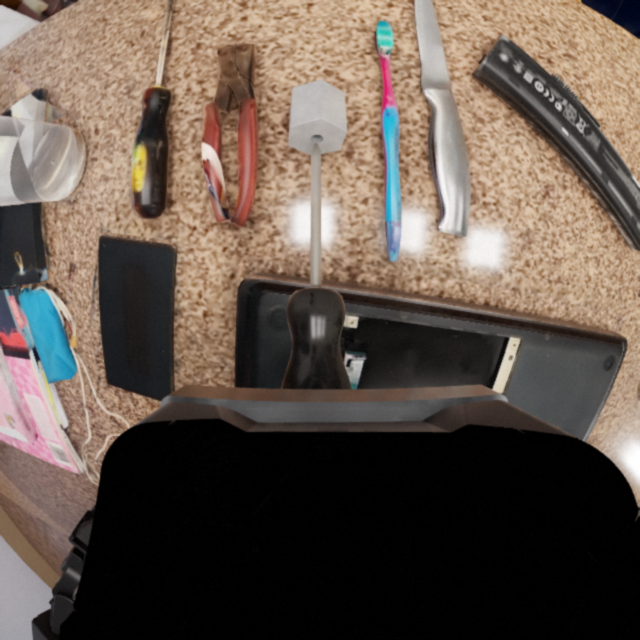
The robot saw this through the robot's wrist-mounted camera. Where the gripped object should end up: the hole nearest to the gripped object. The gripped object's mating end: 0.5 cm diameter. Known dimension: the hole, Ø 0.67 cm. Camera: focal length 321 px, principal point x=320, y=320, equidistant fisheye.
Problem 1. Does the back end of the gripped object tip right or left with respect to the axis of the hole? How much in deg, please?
0°
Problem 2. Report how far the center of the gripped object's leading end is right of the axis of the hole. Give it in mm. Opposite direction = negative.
0
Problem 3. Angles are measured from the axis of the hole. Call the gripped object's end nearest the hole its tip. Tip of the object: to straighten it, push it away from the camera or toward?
Away
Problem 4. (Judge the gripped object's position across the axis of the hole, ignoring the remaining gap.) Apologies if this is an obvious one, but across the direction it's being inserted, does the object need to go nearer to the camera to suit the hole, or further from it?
nearer
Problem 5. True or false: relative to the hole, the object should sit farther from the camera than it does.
False
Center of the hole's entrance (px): x=316, y=138
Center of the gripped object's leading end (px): x=315, y=143
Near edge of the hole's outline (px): x=316, y=134
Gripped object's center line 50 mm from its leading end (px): x=316, y=231
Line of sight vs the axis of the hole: 51°
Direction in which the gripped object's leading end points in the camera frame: [-0.01, -1.00, 0.10]
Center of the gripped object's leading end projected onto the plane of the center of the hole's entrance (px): x=315, y=142
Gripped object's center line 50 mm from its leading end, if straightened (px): x=316, y=230
